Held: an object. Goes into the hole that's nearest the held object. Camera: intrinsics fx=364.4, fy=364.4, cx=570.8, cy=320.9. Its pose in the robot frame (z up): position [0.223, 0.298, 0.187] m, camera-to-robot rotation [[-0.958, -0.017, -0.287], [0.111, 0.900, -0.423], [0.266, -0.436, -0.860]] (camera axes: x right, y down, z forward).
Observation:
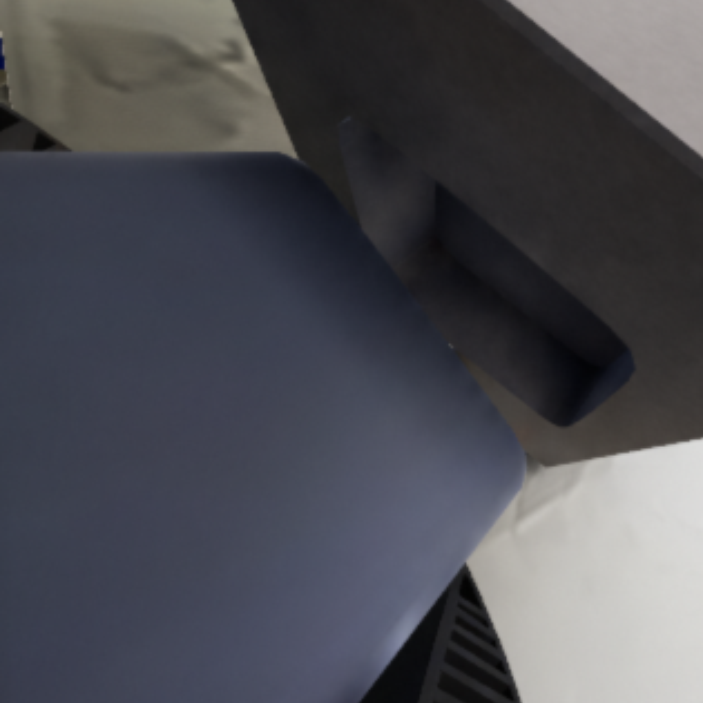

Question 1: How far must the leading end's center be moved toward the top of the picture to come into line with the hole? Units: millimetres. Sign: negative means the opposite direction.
-4.4
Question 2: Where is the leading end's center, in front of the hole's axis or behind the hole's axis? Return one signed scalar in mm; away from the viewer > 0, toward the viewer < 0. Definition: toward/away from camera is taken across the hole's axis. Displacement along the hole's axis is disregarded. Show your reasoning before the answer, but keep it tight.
Leading end at (376, 379), hole at (477, 314)
Gap along the axis ≈ 21.6 mm
Pushed straight in, it lands at (457, 304)
Its miss has a component of 6.9 px away from the viewer
Scale that way ≈ 1.71 px/mm
Offset = 6.9 / 1.71 = 4.0 mm
Answer: 4.0
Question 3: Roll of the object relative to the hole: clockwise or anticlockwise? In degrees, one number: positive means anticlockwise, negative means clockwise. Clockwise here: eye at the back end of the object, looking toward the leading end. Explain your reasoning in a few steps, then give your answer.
Across its leading end, its midline runs from (273, 250) to (479, 508)
Matched to the hole, that would run from (271, 266) to (490, 502)
So it's rolled about 8° clockwise
Answer: -8
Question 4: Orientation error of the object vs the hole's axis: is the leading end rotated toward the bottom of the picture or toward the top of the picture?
down
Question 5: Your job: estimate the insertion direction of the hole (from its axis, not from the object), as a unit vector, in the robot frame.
[-0.65, -0.76, 0.00]
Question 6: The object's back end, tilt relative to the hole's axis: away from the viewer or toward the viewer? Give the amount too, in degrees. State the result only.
toward, 20 degrees
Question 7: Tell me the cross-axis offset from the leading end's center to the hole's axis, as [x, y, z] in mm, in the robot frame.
[-4.1, 3.5, 2.4]
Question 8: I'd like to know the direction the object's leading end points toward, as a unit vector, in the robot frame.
[-0.68, -0.63, -0.39]
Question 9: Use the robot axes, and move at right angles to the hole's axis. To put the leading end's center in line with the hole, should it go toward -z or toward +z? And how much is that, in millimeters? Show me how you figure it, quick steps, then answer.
Move toward the bottom of the picture ≈ 4.4 mm, along [-0.72, 0.62, -0.31]
Move away from the viewer ≈ -4.0 mm, along [0.24, -0.20, -0.95]
z: 4.4 × -0.31 + -4.0 × -0.95 = 2.4 mm
Answer: +z, 2.4 mm
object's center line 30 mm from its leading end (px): (155, 504)
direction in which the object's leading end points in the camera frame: [0.48, -0.38, 0.79]
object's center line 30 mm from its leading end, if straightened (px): (209, 535)
